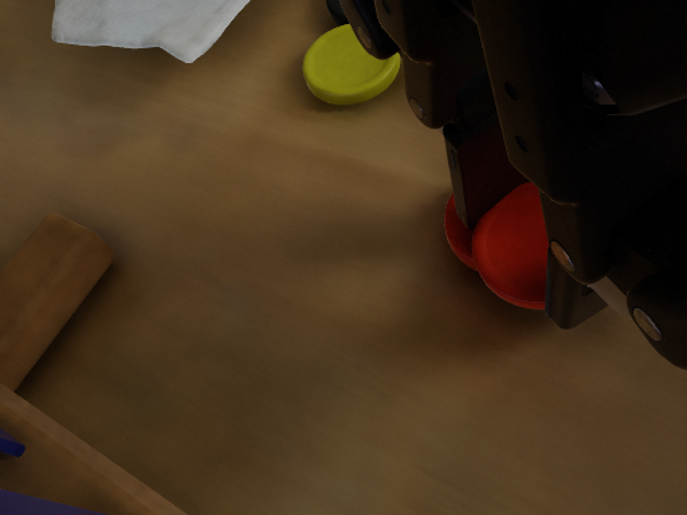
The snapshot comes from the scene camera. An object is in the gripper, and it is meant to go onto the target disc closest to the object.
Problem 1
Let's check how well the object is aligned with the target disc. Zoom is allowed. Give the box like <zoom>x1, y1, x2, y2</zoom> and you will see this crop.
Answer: <zoom>317, 70, 687, 440</zoom>
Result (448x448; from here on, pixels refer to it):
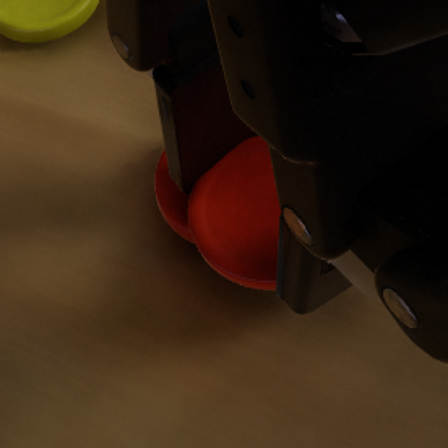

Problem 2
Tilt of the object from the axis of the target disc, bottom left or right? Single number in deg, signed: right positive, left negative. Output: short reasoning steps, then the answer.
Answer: Bottom at (271, 215)
10 mm back along its center line: (265, 195)
If it were straight, that would be at (273, 190)
The difference has a component of 7.9 px left
At about 5.49 px/mm, that's 7.9 / 5.49 = 1.4 mm
Its tail end leans asin(1.4 / 10) = 8° that way, so its bottom points right
Answer: 8

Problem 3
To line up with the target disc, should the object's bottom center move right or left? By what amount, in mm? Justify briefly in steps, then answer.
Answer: Bottom at (271, 215), target disc at (228, 174)
Gap along the axis ≈ 3.1 mm
Pushed straight on, it lands at (270, 223)
Its miss has a component of 44.0 px right
Scale that way ≈ 4.95 px/mm
Offset = 44.0 / 4.95 = 8.9 mm
Answer: 8.9 mm left

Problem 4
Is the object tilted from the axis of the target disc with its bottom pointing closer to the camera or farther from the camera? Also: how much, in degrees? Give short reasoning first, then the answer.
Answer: If it were straight, the object would be seen about 29° from end-on
It's seen about 23° from end-on
Its tail end leans 29 - 23 = 6° closer to the camera, so its bottom points farther from the camera
Answer: 6 degrees farther

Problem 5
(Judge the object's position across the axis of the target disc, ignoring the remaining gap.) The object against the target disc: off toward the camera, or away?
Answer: toward the camera

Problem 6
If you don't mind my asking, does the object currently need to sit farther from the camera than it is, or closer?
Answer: farther

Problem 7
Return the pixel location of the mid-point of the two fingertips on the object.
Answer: (273, 213)

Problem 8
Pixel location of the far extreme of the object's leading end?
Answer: (272, 145)

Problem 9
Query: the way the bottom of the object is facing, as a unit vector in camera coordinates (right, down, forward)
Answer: [0.37, 0.37, 0.85]

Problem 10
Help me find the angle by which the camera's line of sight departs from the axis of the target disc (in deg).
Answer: 32

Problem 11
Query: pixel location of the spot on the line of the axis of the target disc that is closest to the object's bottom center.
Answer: (228, 166)
